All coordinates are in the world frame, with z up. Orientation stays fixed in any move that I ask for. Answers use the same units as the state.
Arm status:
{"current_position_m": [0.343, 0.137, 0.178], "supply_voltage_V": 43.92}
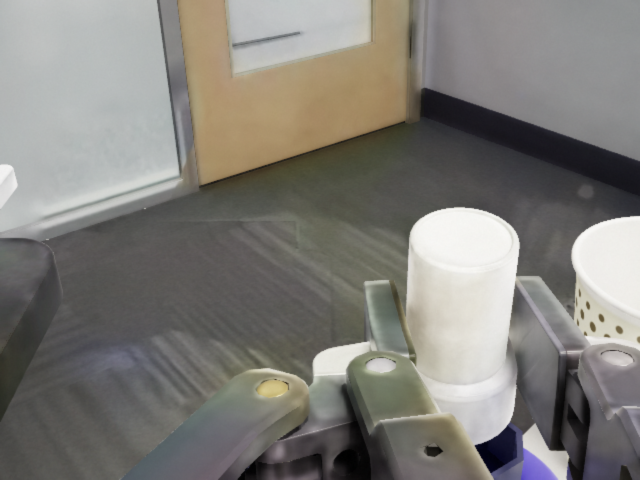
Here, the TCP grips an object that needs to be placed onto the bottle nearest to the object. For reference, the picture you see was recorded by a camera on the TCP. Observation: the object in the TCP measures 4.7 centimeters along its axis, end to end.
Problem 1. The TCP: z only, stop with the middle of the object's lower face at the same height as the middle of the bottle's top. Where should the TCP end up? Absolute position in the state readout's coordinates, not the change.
[0.343, 0.137, 0.174]

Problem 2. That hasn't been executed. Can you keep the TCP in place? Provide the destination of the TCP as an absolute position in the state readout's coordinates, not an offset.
[0.343, 0.137, 0.178]
